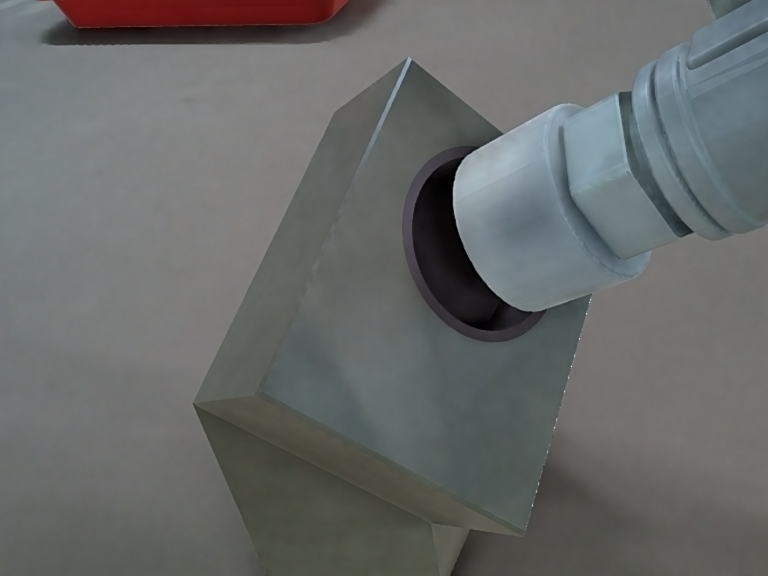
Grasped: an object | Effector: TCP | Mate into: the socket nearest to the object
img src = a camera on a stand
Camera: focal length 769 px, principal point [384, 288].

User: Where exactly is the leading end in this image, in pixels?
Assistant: [509, 230]
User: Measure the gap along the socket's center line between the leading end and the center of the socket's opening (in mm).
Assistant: 6.3 mm
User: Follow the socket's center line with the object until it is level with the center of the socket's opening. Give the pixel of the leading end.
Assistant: [489, 237]
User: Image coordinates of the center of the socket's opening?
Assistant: [485, 242]
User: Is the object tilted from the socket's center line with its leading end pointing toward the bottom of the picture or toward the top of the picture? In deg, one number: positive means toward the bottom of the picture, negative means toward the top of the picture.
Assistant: 4.5
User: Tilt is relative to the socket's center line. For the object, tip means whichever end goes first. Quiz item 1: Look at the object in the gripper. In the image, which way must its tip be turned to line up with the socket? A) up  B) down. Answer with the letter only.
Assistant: A
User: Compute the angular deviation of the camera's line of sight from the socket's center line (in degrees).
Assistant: 42.1 deg
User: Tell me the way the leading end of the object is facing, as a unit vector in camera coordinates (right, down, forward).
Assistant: [-0.68, 0.30, 0.67]
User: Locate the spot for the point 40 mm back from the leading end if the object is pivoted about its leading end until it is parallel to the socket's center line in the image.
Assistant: [685, 169]
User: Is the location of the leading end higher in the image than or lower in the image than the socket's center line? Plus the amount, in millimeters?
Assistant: Higher, 0.8 mm
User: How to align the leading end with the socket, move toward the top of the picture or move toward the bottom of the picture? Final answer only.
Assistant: Down
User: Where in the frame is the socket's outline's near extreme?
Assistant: [418, 265]
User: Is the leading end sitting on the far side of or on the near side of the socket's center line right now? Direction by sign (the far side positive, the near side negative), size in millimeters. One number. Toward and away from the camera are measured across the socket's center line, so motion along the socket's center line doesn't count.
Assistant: 1.4
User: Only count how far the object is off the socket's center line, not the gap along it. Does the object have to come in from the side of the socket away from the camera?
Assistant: Yes
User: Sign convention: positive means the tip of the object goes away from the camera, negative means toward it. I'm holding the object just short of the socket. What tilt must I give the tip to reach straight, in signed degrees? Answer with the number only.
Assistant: 13.9
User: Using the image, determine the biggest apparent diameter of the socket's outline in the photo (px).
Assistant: 178 px
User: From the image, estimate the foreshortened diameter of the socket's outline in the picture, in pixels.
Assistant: 133 px
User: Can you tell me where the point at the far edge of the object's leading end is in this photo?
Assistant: [551, 217]
